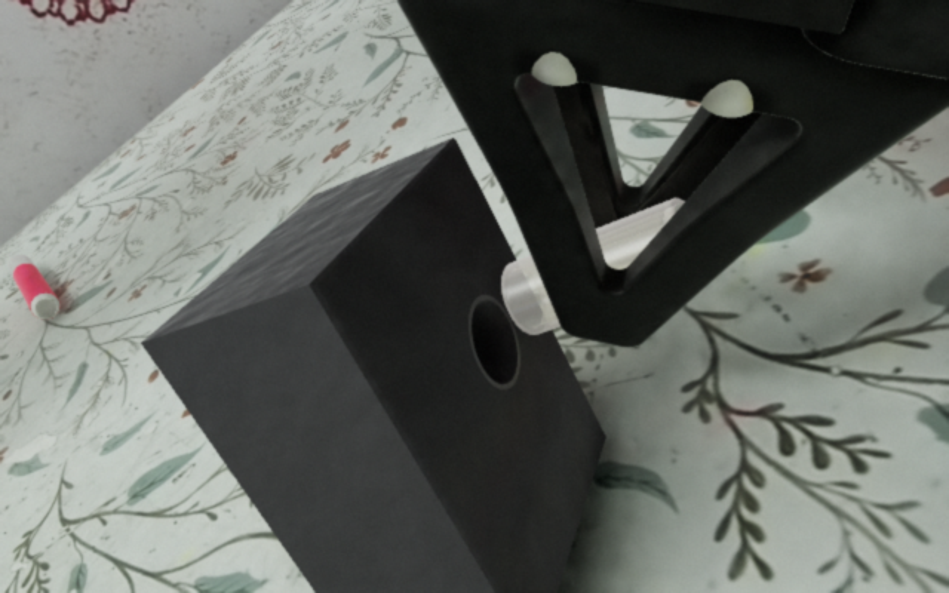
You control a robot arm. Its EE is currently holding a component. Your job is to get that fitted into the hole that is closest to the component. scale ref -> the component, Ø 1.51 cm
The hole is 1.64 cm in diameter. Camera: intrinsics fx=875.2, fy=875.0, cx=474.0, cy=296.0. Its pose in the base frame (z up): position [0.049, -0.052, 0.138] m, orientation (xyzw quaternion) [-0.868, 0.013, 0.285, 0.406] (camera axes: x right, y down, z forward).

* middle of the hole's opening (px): (495, 341)
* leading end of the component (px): (524, 298)
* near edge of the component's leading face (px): (504, 303)
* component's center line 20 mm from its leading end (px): (610, 266)
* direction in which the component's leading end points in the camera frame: [-0.78, 0.30, 0.55]
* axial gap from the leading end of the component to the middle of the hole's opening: 3.0 mm
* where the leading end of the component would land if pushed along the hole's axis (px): (510, 302)
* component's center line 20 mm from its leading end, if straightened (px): (616, 271)
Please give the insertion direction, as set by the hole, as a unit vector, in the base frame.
[-1.00, 0.00, 0.00]
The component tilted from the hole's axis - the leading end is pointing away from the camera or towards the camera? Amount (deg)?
away, 5 degrees
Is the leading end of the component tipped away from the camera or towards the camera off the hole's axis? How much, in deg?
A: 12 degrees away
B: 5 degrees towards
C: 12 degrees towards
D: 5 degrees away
D
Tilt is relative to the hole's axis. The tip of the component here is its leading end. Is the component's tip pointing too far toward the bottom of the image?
Yes
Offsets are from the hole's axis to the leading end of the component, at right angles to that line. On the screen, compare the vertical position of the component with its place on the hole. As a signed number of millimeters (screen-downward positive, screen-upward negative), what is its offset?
-6.5 mm
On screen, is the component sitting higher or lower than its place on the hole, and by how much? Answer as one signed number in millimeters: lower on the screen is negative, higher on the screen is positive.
+6.5 mm
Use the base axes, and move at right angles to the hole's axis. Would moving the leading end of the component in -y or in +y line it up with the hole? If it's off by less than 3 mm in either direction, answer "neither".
-y
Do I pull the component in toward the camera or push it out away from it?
Pull it in toward the camera, 10.7 mm.
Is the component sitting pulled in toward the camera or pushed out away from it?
Pushed out away from the camera, 10.7 mm.
